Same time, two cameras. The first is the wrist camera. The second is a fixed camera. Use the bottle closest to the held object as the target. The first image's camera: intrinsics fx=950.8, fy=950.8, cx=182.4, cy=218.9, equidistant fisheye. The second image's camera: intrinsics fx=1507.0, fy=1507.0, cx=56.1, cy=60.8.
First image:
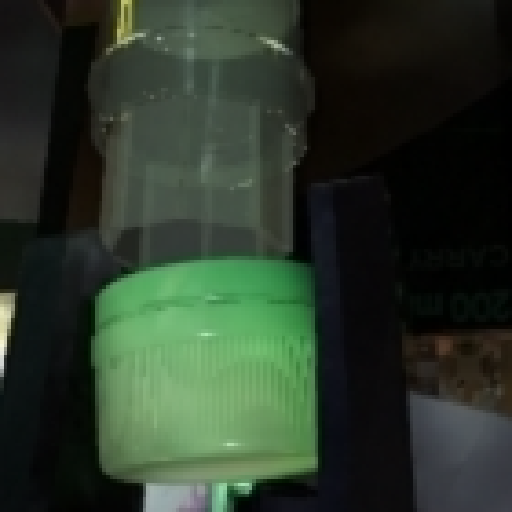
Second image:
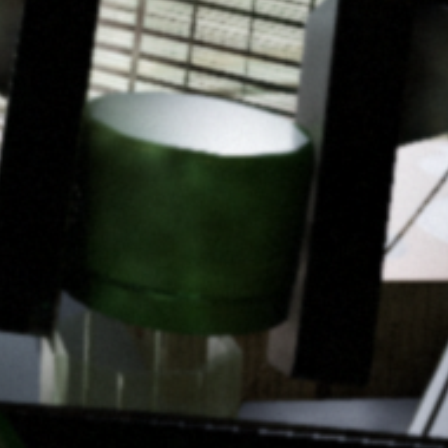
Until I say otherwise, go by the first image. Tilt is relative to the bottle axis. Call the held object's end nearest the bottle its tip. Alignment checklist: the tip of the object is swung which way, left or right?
left
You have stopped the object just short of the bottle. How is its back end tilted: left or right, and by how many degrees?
Right, 6°
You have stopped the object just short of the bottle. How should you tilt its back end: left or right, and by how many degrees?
Left, 6°
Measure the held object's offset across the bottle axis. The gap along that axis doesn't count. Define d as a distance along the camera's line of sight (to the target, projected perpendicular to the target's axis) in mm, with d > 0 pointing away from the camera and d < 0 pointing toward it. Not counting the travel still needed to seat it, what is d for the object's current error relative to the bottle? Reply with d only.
-1.8
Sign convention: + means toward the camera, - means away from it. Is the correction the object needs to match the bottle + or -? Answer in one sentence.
The correction is -.
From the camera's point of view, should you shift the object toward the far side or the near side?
The far side
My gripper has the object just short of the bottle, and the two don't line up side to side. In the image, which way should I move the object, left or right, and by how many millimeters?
Left, 2.6 mm
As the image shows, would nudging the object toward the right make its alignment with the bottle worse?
Yes
